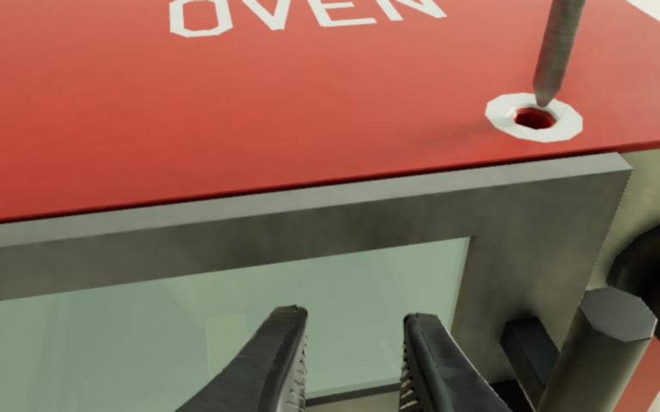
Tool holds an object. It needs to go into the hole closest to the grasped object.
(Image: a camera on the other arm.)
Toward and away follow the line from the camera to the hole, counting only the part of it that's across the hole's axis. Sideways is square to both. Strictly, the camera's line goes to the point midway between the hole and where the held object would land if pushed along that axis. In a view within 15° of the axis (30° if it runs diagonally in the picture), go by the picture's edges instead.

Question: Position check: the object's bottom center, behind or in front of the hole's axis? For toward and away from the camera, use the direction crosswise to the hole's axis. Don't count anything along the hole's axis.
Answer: Behind
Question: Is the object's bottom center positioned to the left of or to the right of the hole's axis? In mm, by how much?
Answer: 1 mm right
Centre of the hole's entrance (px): (533, 116)
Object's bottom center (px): (541, 105)
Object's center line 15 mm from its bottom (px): (559, 38)
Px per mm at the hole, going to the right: 4.9
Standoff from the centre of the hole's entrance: 2 mm
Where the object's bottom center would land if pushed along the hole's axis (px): (539, 114)
